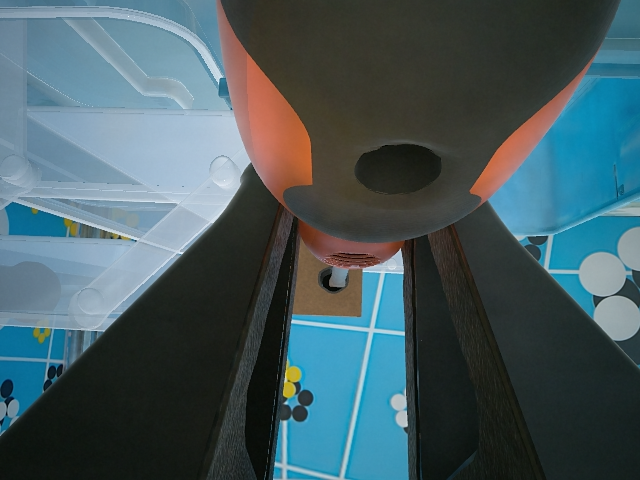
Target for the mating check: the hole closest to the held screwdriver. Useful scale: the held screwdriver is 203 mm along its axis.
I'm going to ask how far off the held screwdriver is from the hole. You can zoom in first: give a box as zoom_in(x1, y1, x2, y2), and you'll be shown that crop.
zoom_in(290, 240, 390, 340)
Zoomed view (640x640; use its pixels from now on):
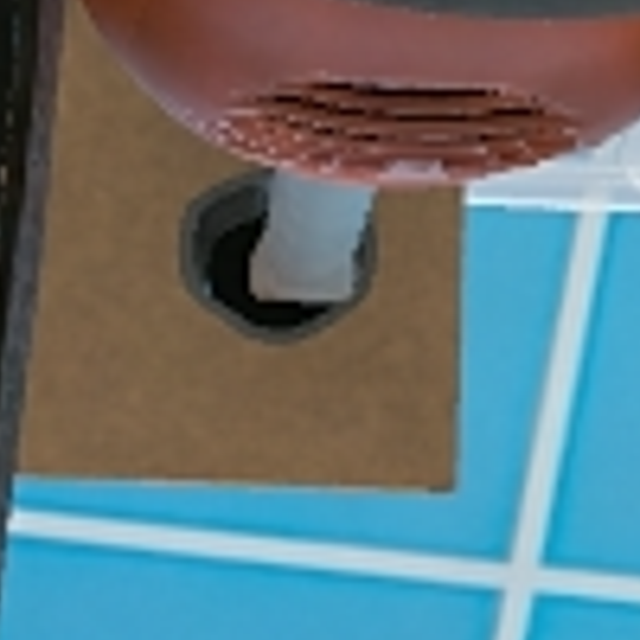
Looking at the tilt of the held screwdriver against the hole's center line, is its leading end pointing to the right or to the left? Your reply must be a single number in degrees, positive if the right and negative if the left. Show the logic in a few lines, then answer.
Leading end at (297, 295)
50 mm back along its center line: (327, 155)
If it were straight, that would be at (294, 250)
The difference has a component of 33.0 px to the right
At about 21.03 px/mm, that's 33.0 / 21.03 = 1.6 mm
Its rear end leans asin(1.6 / 50) = 2° that way, so its leading end points to the left
=> -2
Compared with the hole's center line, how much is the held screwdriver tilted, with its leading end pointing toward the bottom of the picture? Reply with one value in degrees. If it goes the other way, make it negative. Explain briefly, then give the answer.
Leading end at (297, 295)
50 mm back along its center line: (327, 155)
If it were straight, that would be at (294, 250)
The difference has a component of 95.4 px toward the top of the picture
At about 21.01 px/mm, that's 95.4 / 21.01 = 4.5 mm
Its rear end leans asin(4.5 / 50) = 5° that way, so its leading end points toward the bottom of the picture
=> 5
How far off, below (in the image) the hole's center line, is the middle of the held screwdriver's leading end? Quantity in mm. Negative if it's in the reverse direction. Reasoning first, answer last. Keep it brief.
Leading end at (297, 295), hole at (277, 249)
Gap along the axis ≈ 0.8 mm
Pushed straight in, it lands at (297, 295)
Its miss has a component of 46.3 px toward the bottom of the picture
Scale that way ≈ 16.42 px/mm
Offset = 46.3 / 16.42 = 2.8 mm
=> 2.8
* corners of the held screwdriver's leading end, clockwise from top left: (255, 283), (340, 288), (339, 306), (254, 301)
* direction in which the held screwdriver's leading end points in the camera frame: [0.00, 0.21, 0.98]
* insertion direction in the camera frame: [0.03, 0.12, 0.99]
